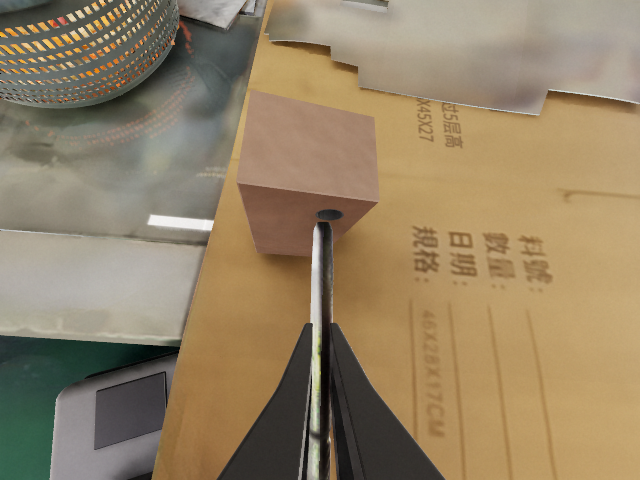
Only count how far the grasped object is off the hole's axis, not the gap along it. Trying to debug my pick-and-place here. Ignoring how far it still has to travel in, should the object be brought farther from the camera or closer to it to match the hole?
Closer
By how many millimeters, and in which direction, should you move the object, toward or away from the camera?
4.3 mm toward the camera
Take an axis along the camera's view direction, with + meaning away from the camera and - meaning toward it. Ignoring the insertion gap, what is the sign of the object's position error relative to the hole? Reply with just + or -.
+
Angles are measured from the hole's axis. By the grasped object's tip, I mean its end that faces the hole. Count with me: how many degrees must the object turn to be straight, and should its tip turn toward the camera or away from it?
11 degrees, away from the camera.
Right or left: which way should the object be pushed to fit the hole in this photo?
It should be pushed to the right.
